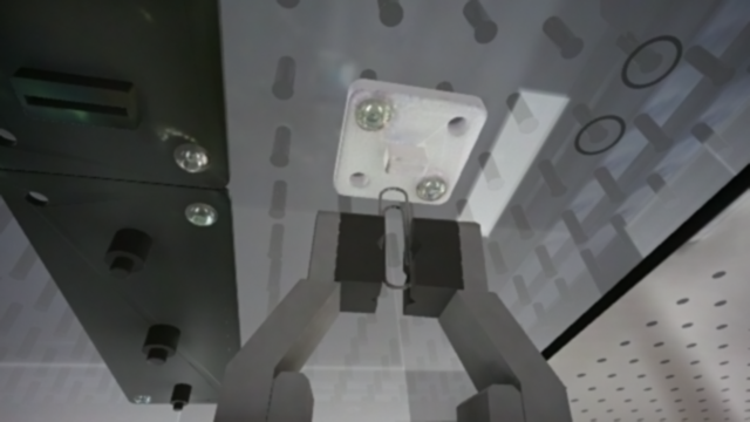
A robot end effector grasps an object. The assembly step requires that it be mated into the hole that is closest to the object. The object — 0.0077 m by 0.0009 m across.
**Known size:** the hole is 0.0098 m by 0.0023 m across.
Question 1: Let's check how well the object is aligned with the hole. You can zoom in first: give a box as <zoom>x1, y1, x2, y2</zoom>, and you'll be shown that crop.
<zoom>270, 100, 460, 290</zoom>
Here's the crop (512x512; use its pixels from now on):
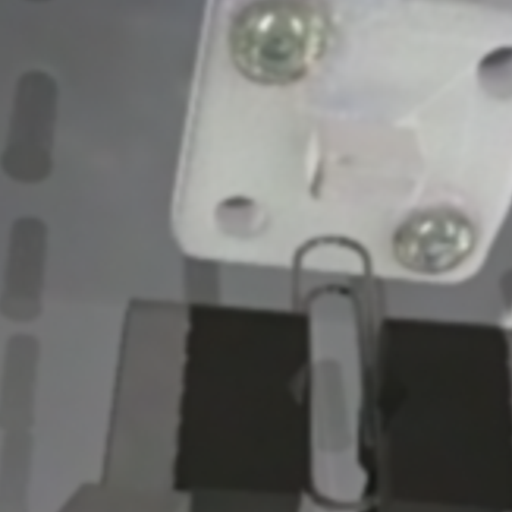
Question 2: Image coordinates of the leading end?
(331, 237)
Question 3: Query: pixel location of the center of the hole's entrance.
(369, 182)
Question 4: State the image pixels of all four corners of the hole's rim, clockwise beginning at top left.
(329, 169), (414, 179), (408, 195), (324, 185)
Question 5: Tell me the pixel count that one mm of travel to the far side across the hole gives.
6.9
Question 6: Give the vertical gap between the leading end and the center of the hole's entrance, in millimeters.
12.7
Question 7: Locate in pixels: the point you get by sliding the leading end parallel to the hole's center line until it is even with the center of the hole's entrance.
(319, 155)
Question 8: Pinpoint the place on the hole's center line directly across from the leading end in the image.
(384, 264)
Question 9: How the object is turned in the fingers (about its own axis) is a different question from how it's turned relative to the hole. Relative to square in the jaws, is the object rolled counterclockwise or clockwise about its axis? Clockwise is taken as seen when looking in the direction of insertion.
Counterclockwise
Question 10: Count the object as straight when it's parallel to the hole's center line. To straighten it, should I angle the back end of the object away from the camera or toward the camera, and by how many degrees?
Away from the camera, 8 degrees
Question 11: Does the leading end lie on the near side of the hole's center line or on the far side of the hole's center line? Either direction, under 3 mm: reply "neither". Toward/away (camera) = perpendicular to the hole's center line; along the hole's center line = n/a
Near side
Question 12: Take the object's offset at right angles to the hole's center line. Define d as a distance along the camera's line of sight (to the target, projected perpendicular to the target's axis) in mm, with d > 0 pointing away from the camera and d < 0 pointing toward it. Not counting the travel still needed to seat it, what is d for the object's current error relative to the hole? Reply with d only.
-5.0
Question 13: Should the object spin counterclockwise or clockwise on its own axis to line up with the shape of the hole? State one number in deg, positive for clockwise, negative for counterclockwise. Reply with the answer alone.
12
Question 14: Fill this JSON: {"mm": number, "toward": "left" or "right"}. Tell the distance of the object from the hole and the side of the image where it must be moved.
{"mm": 4.8, "toward": "right"}
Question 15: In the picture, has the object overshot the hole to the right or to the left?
It has overshot to the left.
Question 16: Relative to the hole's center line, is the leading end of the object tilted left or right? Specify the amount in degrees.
4 degrees right
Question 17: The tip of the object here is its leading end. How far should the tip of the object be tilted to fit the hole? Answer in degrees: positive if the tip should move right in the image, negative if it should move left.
-4°
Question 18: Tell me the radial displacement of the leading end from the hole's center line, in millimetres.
6.9
